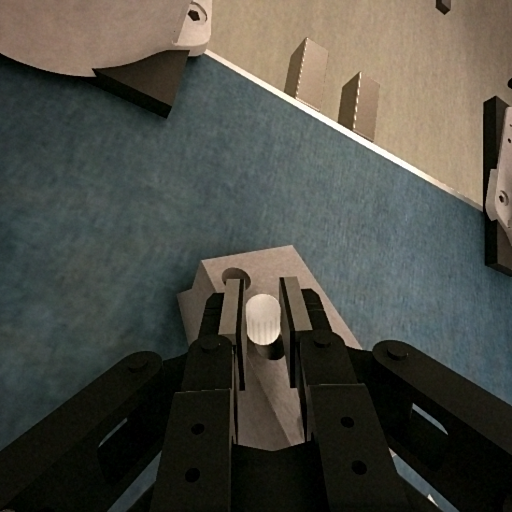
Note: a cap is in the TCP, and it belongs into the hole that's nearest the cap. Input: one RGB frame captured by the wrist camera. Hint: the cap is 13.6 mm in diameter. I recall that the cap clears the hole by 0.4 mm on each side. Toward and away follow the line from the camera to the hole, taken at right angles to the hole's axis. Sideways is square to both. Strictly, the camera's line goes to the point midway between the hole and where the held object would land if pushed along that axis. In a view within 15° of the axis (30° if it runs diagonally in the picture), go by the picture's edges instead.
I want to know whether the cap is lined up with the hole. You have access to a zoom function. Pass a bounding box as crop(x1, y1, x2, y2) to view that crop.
crop(220, 300, 320, 400)
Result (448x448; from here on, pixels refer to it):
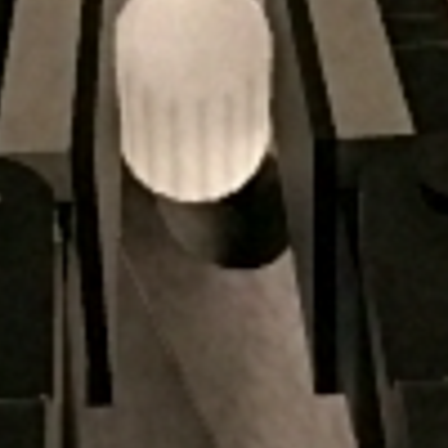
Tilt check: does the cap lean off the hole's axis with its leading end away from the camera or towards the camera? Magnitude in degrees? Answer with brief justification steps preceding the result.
Leading end at (193, 141)
10 mm back along its center line: (192, 83)
If it were straight, that would be at (229, 84)
The difference has a component of 16.0 px towards the camera
At about 8.91 px/mm, that's 16.0 / 8.91 = 1.8 mm
Its back end leans asin(1.8 / 10) = 10° that way, so its leading end points away from the camera
Answer: 10° away
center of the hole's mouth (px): (228, 198)
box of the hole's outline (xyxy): [156, 130, 299, 270]
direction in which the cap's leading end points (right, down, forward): [0.03, 0.67, 0.74]
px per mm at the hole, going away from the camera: 8.8
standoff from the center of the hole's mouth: 4.3 mm
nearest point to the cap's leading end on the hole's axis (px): (243, 176)
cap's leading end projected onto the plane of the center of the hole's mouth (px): (179, 164)
